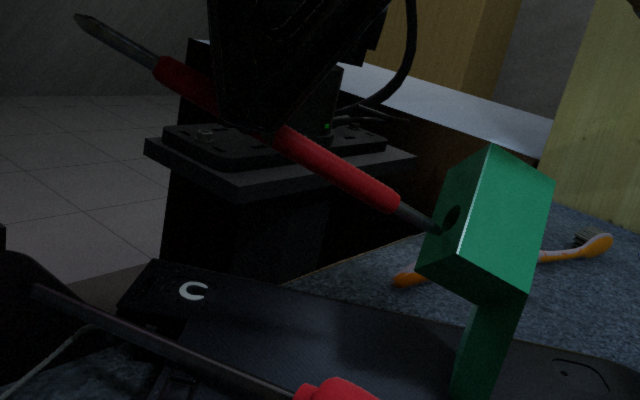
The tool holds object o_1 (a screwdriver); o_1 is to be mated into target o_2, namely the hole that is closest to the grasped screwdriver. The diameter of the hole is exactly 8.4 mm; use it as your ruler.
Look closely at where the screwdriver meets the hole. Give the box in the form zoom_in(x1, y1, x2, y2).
zoom_in(360, 170, 500, 310)
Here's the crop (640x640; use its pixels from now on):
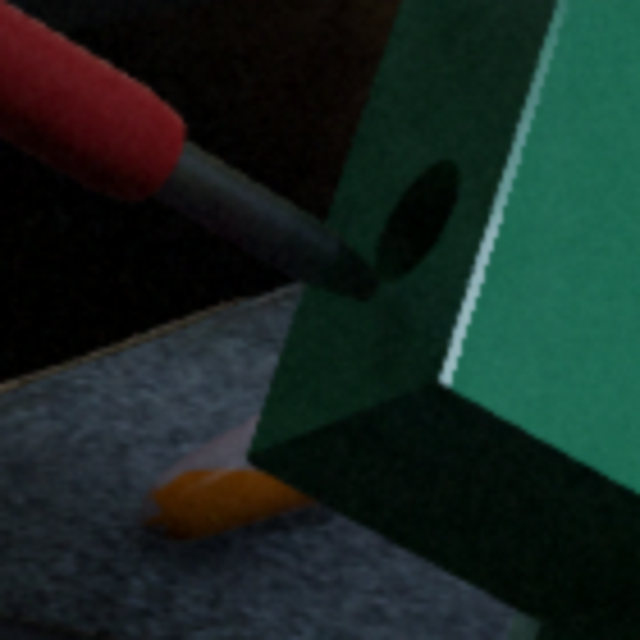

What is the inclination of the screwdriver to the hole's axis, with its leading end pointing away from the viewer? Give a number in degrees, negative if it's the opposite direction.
+9.8

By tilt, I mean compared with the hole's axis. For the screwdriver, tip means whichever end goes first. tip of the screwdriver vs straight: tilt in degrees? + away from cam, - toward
+9.8°

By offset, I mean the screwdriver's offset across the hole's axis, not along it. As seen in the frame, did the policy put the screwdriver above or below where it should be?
Below

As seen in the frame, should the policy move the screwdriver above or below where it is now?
Above

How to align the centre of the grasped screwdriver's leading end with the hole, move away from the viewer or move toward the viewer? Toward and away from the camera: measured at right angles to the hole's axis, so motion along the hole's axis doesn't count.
away

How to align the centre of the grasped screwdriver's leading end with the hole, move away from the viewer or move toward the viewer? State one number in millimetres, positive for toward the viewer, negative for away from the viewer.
-1.7

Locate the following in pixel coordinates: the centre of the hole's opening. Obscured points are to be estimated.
(416, 221)

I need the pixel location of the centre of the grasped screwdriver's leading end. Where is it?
(369, 287)

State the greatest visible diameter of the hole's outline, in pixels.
141 px

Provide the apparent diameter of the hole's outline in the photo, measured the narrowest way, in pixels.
54 px

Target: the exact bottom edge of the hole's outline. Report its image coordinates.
(380, 282)

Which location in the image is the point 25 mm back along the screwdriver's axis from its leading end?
(37, 90)

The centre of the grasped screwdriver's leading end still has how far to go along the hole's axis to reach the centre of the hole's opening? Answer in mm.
1.1 mm

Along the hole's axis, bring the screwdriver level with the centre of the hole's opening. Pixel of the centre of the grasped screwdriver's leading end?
(385, 295)

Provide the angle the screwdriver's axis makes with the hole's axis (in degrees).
9.9°
